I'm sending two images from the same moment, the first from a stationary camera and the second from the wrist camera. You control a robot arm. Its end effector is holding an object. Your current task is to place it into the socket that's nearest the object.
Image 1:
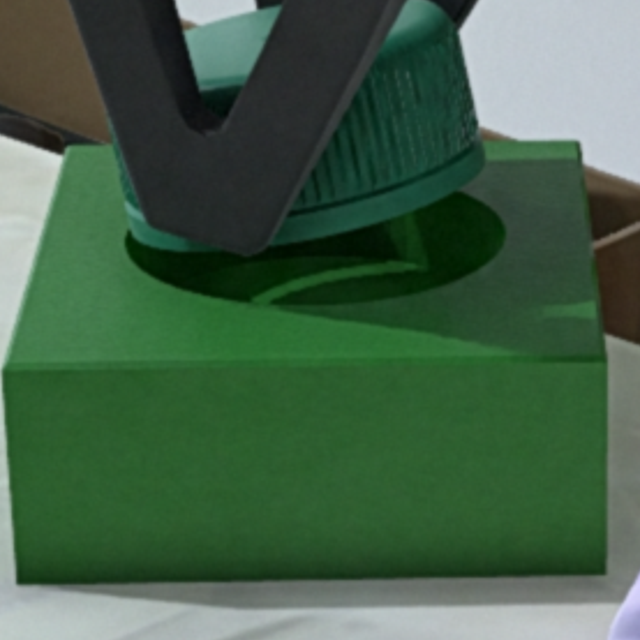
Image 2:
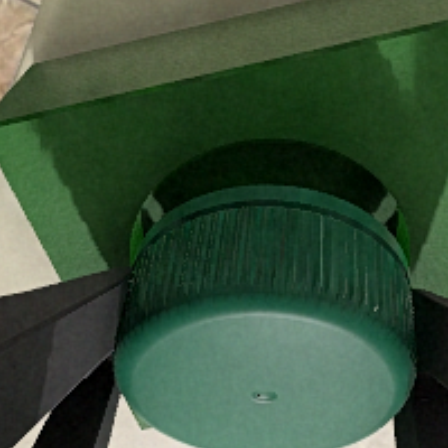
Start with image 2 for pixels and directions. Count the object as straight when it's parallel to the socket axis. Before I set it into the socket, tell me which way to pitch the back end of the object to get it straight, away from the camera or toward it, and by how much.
Toward the camera by 11°

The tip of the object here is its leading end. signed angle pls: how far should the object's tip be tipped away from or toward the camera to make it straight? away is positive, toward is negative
+11°

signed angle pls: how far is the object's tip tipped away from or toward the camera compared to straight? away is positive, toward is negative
-11°

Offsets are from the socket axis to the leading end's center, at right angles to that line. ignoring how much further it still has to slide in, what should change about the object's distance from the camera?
make it closer

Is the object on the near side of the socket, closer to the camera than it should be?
No

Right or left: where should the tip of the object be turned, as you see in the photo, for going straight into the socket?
left

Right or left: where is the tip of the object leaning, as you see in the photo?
right
